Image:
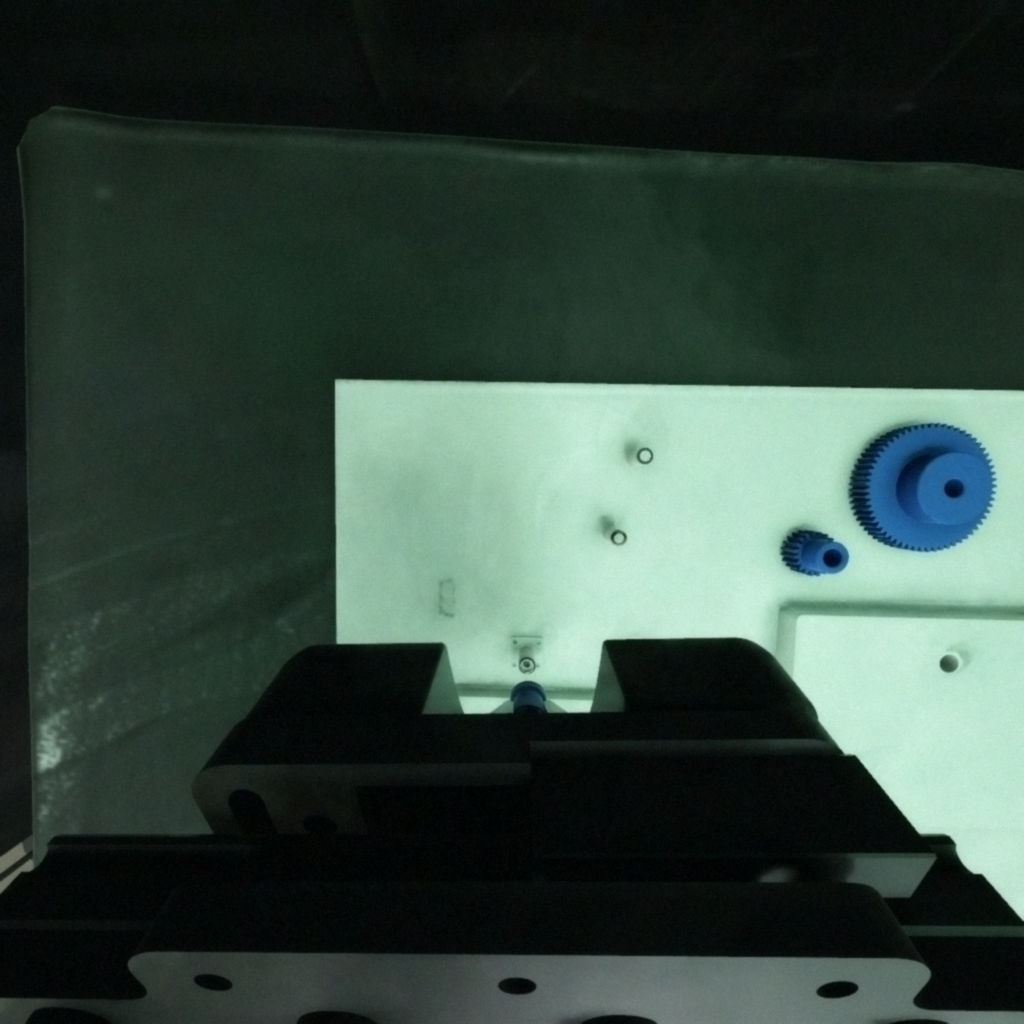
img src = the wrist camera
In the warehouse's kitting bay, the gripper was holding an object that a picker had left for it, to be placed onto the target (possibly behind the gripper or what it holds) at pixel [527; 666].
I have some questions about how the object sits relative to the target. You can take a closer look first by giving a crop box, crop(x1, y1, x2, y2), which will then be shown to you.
crop(470, 620, 580, 730)
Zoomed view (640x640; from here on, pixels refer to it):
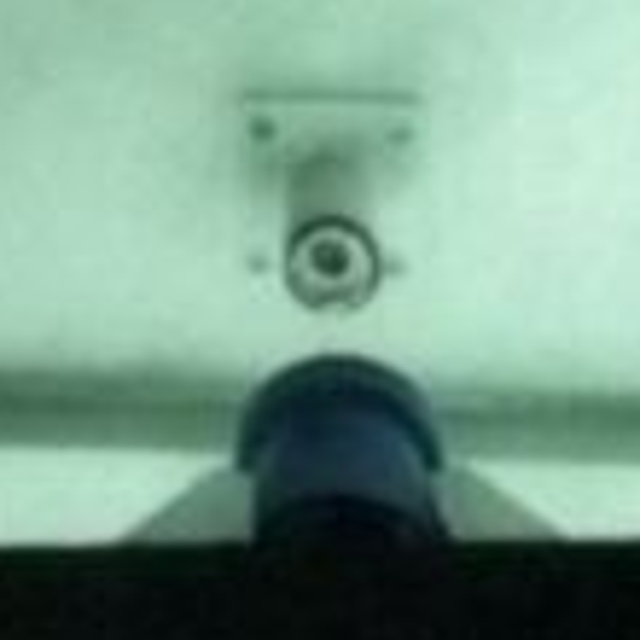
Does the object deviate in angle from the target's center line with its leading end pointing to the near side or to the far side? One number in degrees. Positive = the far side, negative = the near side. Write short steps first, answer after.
Leading end at x=338, y=446
10 mm back along its center line: x=340, y=541
If it were straight, that would be at x=342, y=528
The difference has a component of 13.2 px to the far side
At about 15.14 px/mm, that's 13.2 / 15.14 = 0.9 mm
Its tail end leans asin(0.9 / 10) = 5° that way, so its leading end points to the near side
Final answer: -5
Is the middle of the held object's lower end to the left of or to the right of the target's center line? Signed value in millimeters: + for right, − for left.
-0.1
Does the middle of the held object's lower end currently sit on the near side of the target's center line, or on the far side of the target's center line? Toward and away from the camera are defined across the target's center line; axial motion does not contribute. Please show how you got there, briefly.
Leading end at x=338, y=446, target at x=332, y=268
Gap along the axis ≈ 35.6 mm
Pushed straight on, it lands at x=328, y=222
Its miss has a component of 46.8 px to the near side
Scale that way ≈ 11.64 px/mm
Offset = 46.8 / 11.64 = 4.0 mm
Final answer: Near side
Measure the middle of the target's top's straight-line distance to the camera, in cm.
20.7 cm
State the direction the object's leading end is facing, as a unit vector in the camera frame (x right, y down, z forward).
[0.03, -0.15, 0.99]
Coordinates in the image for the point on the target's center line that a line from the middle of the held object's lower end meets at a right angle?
x=343, y=503
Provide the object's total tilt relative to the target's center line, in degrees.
5°
